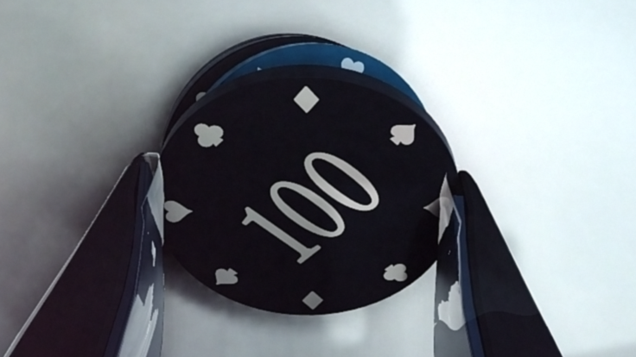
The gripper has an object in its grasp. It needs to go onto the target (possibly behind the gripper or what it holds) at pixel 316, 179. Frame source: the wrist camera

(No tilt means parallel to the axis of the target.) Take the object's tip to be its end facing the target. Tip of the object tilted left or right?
Right

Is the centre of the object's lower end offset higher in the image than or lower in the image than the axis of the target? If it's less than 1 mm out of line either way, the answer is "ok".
ok

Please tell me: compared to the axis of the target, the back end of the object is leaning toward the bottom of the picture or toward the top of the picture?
down
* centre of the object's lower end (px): (310, 194)
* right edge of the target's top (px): (440, 167)
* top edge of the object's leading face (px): (303, 63)
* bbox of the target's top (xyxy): [177, 45, 437, 307]
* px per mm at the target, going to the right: 6.8
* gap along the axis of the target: 9.5 mm
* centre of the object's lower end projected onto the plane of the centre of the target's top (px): (292, 178)
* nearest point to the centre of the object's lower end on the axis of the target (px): (336, 195)
